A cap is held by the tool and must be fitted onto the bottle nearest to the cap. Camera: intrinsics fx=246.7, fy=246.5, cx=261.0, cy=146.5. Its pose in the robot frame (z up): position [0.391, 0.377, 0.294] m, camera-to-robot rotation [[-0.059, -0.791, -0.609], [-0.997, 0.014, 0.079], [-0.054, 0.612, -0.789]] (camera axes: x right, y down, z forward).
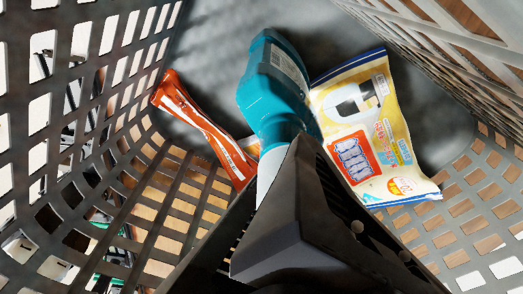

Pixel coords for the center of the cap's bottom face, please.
[289, 167]

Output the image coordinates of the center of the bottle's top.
[283, 162]

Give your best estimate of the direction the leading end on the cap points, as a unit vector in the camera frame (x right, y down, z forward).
[0.01, -0.66, 0.75]

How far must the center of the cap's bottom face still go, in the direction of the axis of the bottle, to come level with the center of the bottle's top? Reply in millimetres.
3.6 mm

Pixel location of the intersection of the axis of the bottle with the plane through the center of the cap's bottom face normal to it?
[283, 167]

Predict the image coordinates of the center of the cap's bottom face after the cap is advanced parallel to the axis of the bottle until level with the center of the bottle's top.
[289, 162]

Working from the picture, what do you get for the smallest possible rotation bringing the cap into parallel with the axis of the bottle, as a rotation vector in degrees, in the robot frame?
[-2, 3, 0]

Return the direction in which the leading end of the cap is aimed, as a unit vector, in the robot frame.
[0.06, 0.04, -1.00]

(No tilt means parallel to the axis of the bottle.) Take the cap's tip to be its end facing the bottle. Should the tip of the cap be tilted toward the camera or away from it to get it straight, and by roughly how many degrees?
Away from the camera, 4°

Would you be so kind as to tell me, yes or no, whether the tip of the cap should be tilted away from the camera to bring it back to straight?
Yes

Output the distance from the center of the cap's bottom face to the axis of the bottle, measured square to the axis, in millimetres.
3.2
